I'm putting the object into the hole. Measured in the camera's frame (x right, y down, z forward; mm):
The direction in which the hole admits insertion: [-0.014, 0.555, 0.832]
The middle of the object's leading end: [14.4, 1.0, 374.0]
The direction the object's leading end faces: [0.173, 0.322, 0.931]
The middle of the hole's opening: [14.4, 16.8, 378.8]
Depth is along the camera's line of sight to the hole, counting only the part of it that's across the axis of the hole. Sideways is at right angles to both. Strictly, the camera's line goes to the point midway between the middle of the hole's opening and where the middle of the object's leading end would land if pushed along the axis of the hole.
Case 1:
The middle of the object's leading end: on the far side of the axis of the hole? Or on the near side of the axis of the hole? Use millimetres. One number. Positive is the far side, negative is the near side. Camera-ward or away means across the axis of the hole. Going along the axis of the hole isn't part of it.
+10.4
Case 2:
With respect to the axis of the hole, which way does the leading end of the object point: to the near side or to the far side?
far side
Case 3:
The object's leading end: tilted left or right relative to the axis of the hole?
right
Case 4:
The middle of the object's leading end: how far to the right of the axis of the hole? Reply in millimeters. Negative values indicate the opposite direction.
-1.1
